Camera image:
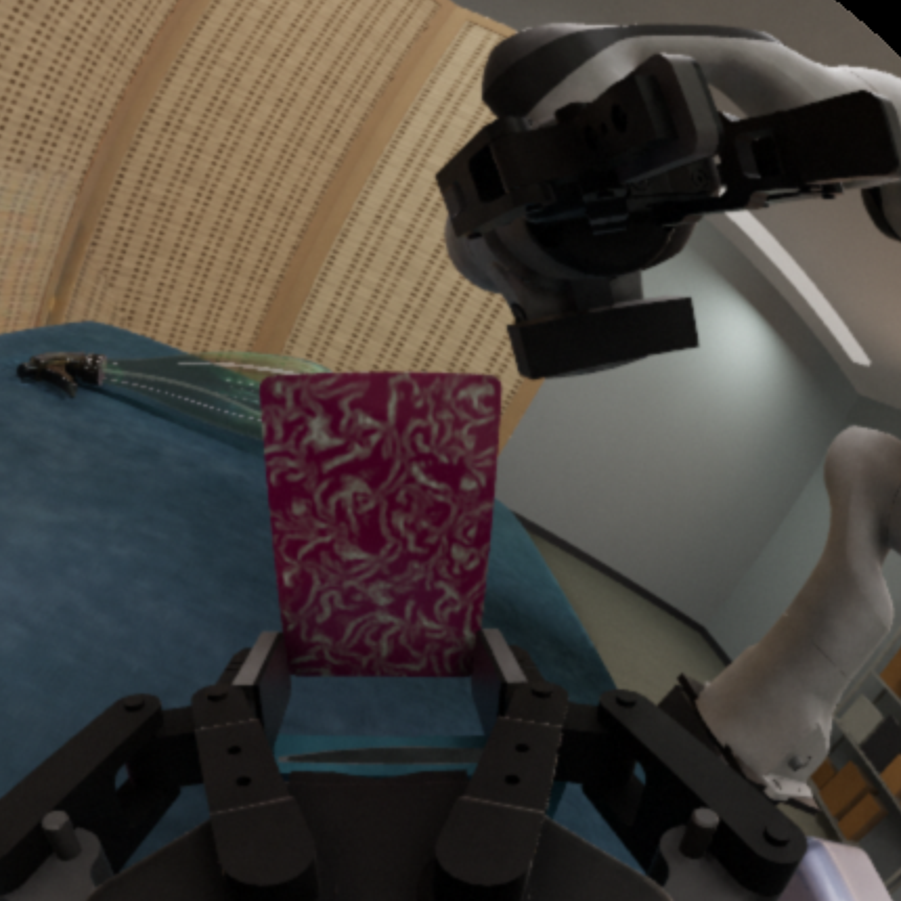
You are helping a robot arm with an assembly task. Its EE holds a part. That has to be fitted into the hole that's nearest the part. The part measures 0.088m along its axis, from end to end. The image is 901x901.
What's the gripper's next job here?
Shift the part 7.4 mm right and 29.9 mm toward the camera. Then push it straight in.
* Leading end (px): (381, 676)
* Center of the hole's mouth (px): (406, 755)
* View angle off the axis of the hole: 42°
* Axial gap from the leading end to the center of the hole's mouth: 2.2 mm
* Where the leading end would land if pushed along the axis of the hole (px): (381, 682)
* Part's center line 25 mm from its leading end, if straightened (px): (381, 606)
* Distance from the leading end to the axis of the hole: 30.8 mm
